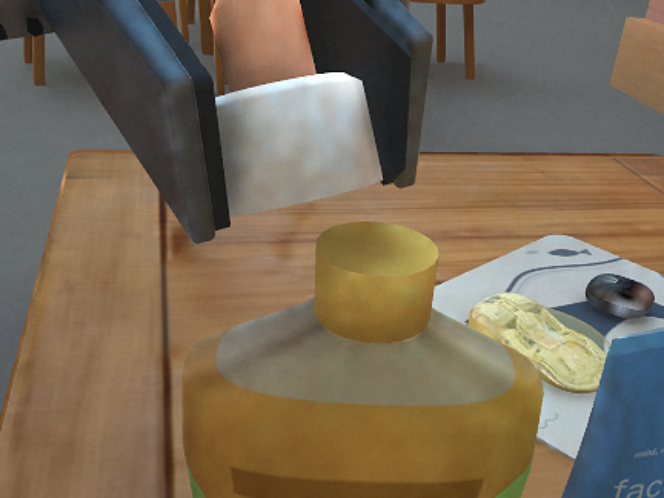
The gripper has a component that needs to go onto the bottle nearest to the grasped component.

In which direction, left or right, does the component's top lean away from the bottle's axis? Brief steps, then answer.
Leading end at x=302, y=196
30 mm back along its center line: x=258, y=21
If it were straight, that would be at x=305, y=19
The difference has a component of 51.9 px left
At about 6.1 px/mm, that's 51.9 / 6.1 = 8.5 mm
Its top leans asin(8.5 / 30) = 16° that way, so its leading end points right
=> left
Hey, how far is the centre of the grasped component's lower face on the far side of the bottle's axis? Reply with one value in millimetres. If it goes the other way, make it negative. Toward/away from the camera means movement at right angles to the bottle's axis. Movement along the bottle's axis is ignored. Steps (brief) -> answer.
Leading end at x=302, y=196, bottle at x=377, y=247
Gap along the axis ≈ 11.6 mm
Pushed straight on, it lands at x=301, y=253
Its miss has a component of 11.4 px to the near side
Scale that way ≈ 2.24 px/mm
Offset = 11.4 / 2.24 = 5.1 mm
=> -5.1
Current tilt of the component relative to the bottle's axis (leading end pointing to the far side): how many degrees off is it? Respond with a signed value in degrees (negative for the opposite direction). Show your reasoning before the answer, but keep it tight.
If it were straight, the component would be seen about 68° from end-on
It's seen about 86° from end-on
Its top leans 86 - 68 = 18° to the far side, so its leading end points to the near side
=> -18
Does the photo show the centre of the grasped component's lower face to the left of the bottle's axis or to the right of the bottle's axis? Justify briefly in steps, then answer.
Leading end at x=302, y=196, bottle at x=377, y=247
Gap along the axis ≈ 11.6 mm
Pushed straight on, it lands at x=301, y=253
Its miss has a component of 76.2 px left
Scale that way ≈ 5.05 px/mm
Offset = 76.2 / 5.05 = 15.1 mm
=> left
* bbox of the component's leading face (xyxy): [219, 178, 382, 216]
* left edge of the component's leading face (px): x=220, y=214
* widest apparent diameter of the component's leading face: 168 px
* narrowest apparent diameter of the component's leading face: 11 px
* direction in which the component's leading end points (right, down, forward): [0.21, 0.92, 0.32]
